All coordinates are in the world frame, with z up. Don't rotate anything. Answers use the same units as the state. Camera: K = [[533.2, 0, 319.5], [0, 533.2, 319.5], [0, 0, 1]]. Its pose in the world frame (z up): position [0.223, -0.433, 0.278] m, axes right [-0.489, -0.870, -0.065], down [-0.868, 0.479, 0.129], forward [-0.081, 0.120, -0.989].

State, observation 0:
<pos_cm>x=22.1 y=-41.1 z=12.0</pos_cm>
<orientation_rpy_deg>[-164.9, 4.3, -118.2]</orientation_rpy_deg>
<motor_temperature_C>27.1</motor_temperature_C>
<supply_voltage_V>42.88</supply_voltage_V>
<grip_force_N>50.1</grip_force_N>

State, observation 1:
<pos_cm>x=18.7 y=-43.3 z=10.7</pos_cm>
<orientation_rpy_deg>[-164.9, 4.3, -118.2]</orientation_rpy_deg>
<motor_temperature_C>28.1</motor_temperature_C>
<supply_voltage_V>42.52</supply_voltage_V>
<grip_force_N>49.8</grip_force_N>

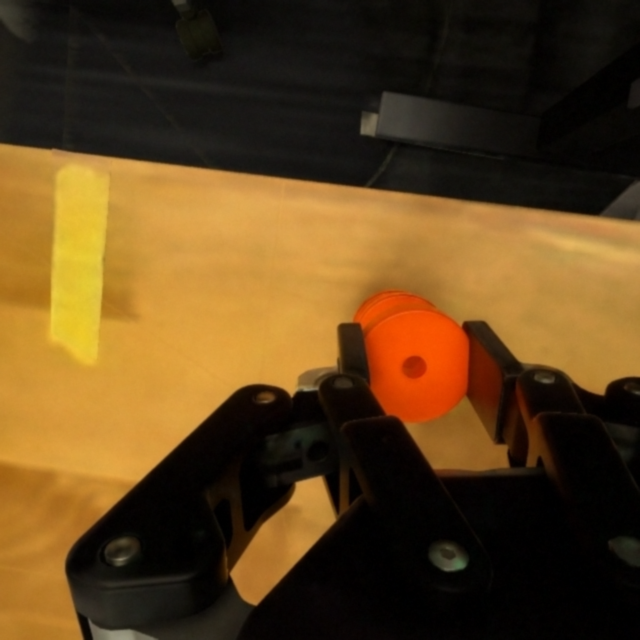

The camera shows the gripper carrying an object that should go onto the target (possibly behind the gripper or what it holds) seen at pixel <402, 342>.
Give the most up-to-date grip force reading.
49.8 N
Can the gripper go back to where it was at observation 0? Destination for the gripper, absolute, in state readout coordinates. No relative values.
x=22.1 y=-41.1 z=12.0
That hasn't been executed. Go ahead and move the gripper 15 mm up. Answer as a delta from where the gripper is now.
x=0.0 y=0.0 z=1.5
